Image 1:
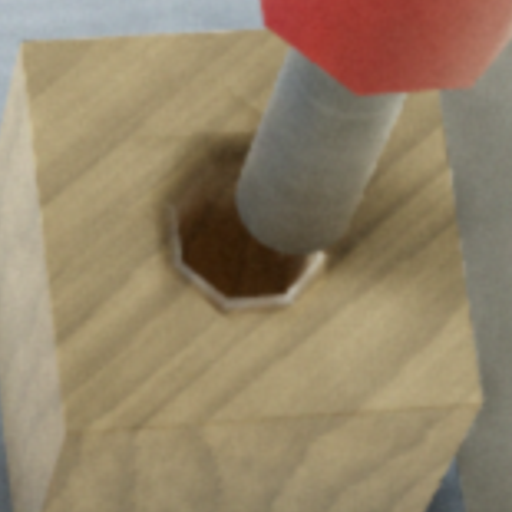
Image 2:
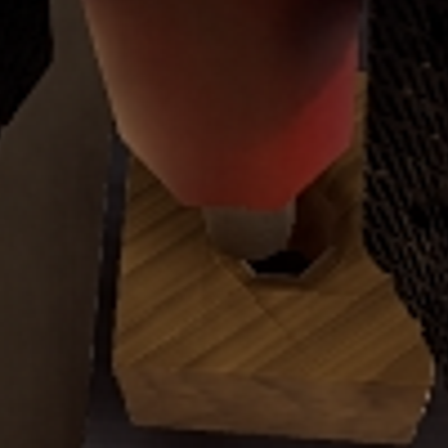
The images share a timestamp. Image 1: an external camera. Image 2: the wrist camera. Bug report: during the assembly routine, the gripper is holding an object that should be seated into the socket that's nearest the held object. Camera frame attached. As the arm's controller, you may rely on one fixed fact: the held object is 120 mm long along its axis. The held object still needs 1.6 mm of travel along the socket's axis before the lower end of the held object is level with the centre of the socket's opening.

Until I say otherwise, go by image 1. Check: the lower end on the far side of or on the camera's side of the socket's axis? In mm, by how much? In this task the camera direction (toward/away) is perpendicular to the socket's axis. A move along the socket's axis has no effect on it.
1.9 mm to the far side

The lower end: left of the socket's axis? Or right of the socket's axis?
right

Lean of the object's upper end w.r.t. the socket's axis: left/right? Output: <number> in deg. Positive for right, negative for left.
+0.5

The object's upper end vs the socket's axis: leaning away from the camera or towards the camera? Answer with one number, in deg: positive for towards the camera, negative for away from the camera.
-1.0
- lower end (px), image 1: x=293, y=202
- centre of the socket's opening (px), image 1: x=251, y=221
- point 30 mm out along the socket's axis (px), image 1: x=312, y=58
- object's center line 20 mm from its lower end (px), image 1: x=339, y=92
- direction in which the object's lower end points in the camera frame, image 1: [-0.23, 0.34, 0.91]
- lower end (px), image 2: x=249, y=218
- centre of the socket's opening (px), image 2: x=280, y=217
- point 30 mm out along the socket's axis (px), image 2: x=281, y=128
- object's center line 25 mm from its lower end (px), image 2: x=242, y=148
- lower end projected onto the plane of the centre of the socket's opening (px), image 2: x=249, y=222
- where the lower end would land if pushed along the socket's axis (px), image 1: x=290, y=210

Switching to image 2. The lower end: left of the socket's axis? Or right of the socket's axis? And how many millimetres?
2.9 mm left
